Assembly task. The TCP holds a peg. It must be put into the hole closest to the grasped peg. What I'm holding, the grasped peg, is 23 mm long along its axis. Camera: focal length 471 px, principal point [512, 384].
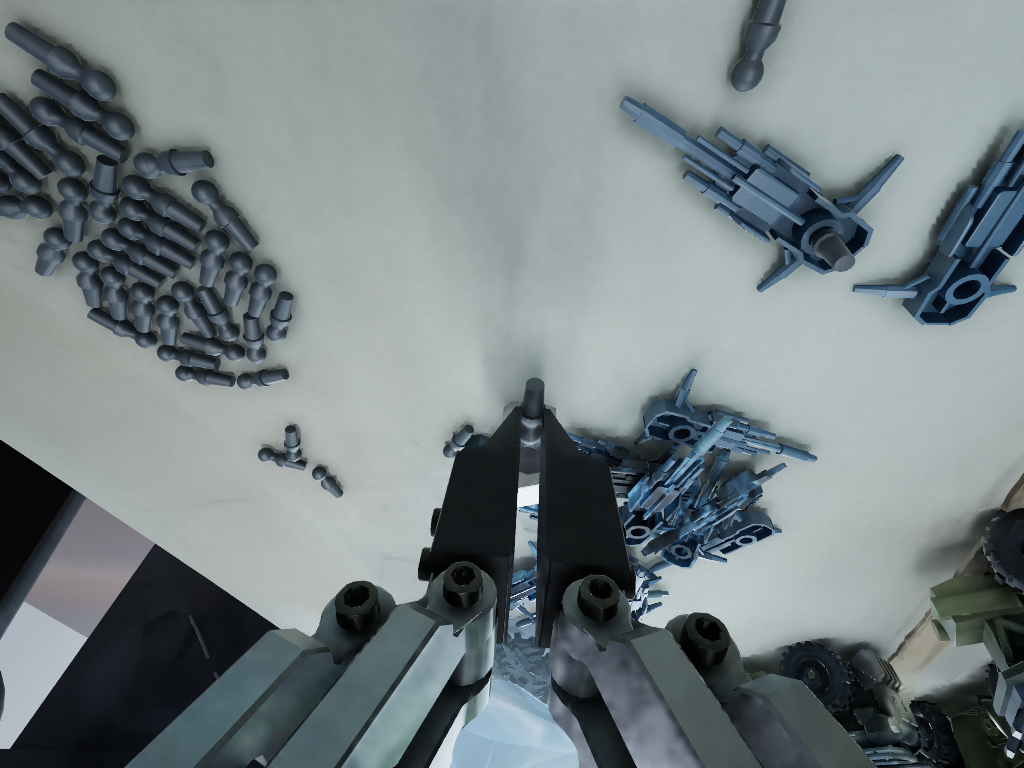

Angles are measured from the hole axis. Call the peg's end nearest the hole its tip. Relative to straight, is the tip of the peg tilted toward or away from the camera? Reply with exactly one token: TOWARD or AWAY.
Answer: TOWARD
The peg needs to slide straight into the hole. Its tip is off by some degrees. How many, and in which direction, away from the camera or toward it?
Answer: 18 degrees, toward the camera.
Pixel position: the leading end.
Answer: [529, 438]
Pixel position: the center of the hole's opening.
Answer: [529, 453]
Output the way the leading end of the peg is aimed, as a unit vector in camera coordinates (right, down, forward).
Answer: [-0.04, 0.67, 0.74]
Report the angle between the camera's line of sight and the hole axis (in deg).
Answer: 16
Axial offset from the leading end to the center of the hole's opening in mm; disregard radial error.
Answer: 12.4 mm
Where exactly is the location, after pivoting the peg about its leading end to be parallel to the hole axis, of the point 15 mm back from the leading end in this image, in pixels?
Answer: [531, 420]
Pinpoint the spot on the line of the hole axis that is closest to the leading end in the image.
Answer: [530, 441]
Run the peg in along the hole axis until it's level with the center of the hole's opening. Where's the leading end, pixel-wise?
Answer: [527, 451]
